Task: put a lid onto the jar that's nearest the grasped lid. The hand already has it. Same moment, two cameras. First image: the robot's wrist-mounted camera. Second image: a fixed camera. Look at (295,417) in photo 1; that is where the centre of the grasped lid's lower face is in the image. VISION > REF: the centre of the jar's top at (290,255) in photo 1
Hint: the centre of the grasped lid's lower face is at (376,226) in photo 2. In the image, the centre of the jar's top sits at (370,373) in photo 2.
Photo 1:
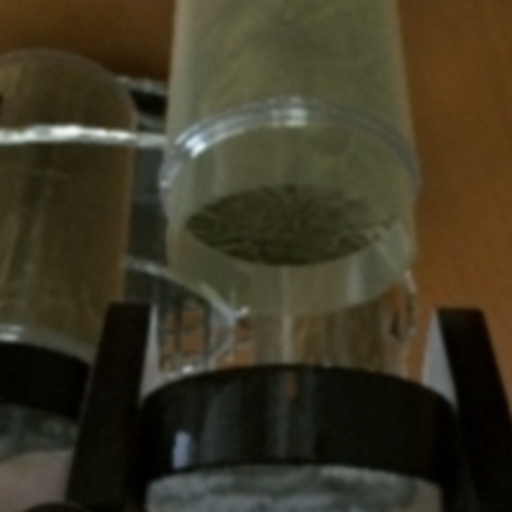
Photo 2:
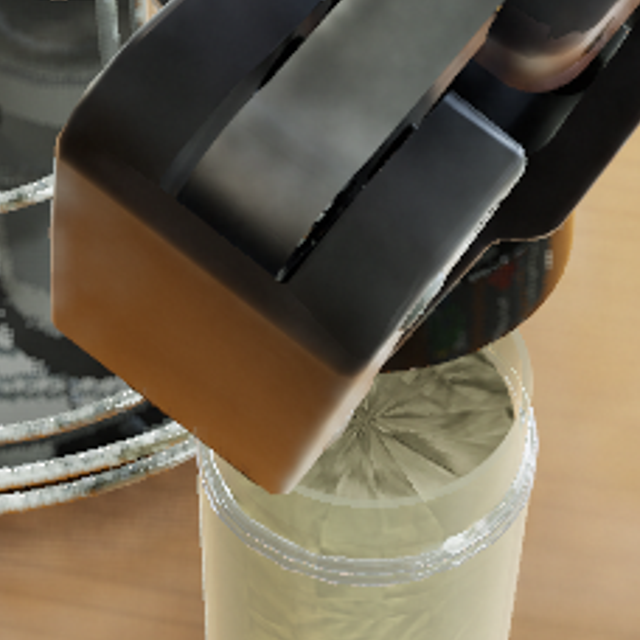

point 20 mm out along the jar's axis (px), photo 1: (293,368)
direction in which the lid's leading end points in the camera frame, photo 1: [0.03, -0.87, 0.49]
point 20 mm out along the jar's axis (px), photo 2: (375,269)
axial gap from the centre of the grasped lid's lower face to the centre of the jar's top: 27.6 mm
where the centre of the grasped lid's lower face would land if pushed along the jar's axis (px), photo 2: (369,374)
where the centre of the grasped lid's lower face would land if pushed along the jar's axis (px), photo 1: (291,255)

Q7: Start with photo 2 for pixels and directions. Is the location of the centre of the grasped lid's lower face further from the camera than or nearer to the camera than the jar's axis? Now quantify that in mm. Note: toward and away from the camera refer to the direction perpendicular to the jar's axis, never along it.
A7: nearer, 0.1 mm

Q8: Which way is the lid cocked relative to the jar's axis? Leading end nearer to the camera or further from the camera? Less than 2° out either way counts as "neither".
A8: nearer

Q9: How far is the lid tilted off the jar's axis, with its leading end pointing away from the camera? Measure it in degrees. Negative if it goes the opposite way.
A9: -4

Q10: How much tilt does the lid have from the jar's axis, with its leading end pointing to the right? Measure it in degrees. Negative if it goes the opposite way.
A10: 5

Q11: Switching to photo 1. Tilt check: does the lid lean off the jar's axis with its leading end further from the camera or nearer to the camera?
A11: nearer

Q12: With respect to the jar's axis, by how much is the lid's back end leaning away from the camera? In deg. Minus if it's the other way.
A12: 6
